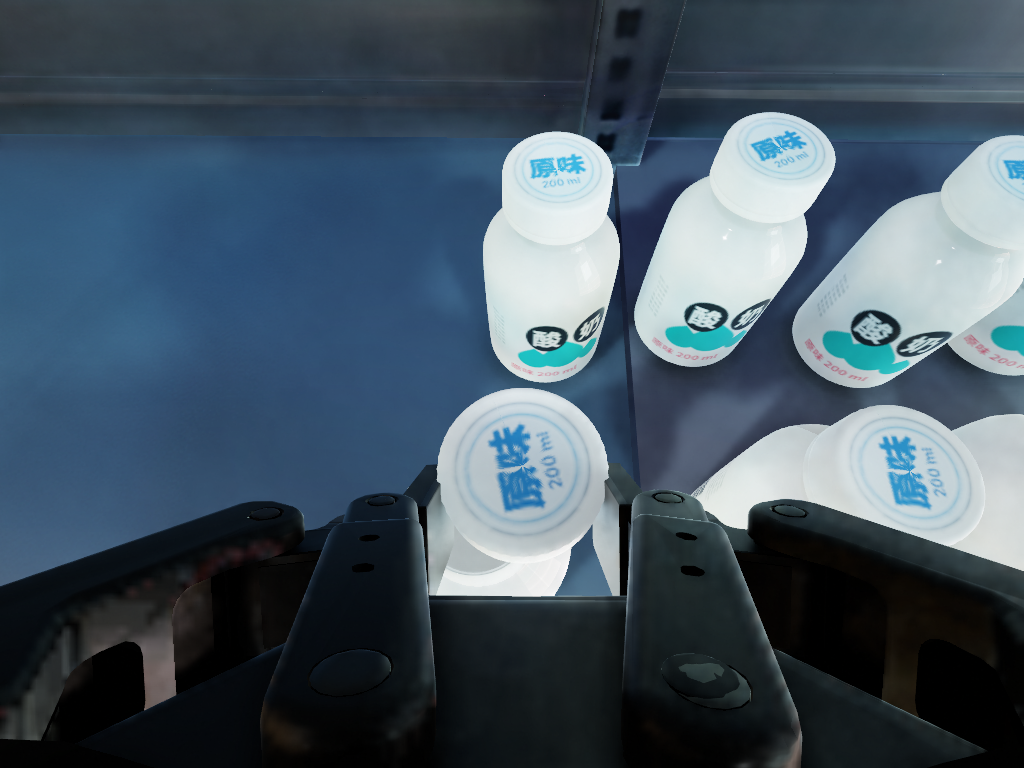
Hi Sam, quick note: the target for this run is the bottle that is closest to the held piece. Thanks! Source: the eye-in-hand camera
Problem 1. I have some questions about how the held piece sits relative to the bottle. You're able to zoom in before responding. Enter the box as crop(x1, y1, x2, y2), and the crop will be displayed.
crop(390, 400, 720, 730)
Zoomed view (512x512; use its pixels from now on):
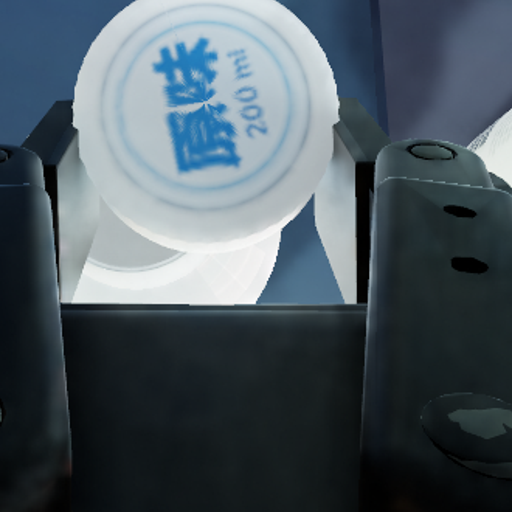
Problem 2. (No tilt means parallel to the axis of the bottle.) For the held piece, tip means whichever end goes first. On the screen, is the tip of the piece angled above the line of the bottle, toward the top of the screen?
Yes
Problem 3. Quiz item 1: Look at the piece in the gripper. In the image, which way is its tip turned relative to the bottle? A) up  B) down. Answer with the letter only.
A
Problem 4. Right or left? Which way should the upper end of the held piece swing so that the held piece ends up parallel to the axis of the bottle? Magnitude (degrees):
Right, 1 degree
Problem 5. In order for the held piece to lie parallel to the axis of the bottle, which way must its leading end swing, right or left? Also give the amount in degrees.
Left, 1 degree
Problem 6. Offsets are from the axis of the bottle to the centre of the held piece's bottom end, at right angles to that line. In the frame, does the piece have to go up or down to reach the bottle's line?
It has to go down in the frame.
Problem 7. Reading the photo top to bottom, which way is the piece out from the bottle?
Toward the top
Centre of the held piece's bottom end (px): [205, 126]
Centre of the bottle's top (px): [132, 174]
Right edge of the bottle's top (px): [230, 174]
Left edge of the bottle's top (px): [34, 175]
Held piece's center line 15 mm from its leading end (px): [205, 105]
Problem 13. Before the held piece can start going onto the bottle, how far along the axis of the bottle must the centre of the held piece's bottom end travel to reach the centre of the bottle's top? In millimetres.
Can't tell exactly from nearly end-on: roughly 0 to 15 mm. A look from the side would settle it.
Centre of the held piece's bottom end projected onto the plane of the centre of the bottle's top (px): [205, 137]
